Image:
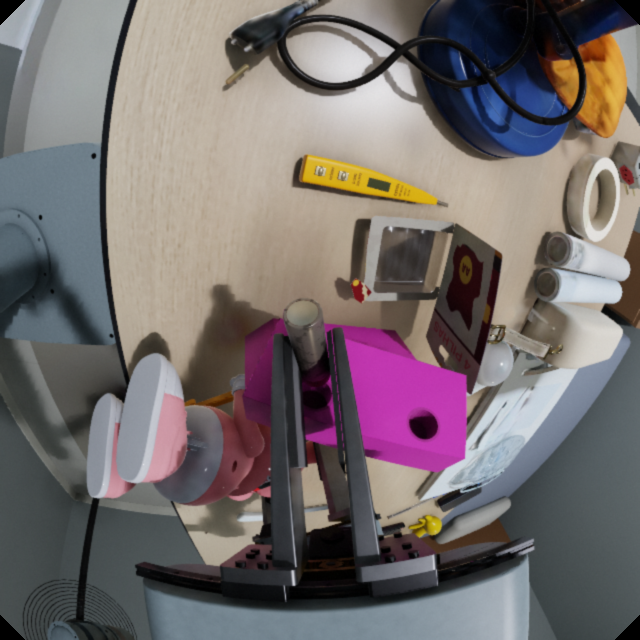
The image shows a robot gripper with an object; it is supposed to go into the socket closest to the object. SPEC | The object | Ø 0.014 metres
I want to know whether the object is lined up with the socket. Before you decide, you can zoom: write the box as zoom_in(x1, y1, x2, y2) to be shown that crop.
zoom_in(250, 310, 390, 450)
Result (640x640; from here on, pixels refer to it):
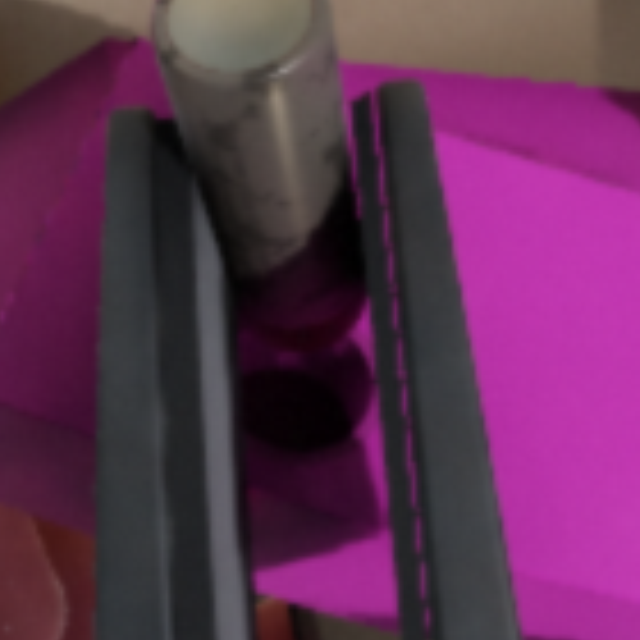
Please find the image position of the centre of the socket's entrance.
(297, 381)
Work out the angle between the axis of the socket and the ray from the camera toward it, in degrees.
27 deg
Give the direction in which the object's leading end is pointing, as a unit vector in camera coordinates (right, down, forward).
[0.09, 0.59, 0.80]
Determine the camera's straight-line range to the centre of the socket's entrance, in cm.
15.4 cm
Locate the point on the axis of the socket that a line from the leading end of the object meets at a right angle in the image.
(310, 337)
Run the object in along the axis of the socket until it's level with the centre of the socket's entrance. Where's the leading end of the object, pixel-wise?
(290, 344)
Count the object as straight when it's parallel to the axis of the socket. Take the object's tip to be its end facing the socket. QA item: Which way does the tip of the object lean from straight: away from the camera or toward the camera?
The tip leans 7° away from the camera.
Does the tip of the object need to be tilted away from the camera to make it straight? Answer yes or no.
no
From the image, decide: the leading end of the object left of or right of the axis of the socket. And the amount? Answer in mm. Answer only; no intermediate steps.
Left, 1.9 mm
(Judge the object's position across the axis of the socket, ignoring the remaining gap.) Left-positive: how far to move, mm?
-1.9 mm
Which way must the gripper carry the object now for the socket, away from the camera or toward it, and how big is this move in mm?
Toward the camera, 4.3 mm.
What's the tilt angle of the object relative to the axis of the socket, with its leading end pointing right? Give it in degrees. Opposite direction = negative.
12
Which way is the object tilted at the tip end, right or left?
Right
